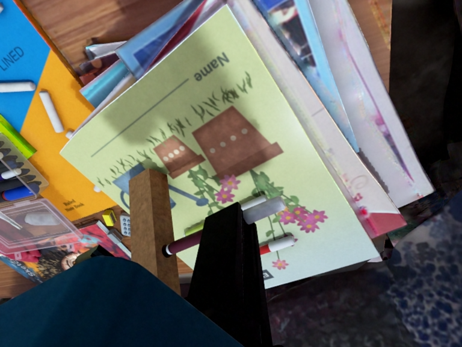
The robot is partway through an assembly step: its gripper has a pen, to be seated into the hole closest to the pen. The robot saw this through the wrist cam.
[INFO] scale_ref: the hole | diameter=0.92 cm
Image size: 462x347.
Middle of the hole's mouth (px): (166, 251)
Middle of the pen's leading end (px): (167, 250)
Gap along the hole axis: 3 mm
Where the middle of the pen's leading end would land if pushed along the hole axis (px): (165, 251)
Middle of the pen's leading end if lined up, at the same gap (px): (169, 249)
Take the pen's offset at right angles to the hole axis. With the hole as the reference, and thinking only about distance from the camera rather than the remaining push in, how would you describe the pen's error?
Closer to the camera than the target
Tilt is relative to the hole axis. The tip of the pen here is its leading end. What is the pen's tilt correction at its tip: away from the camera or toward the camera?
The tip needs 4° away from the camera.
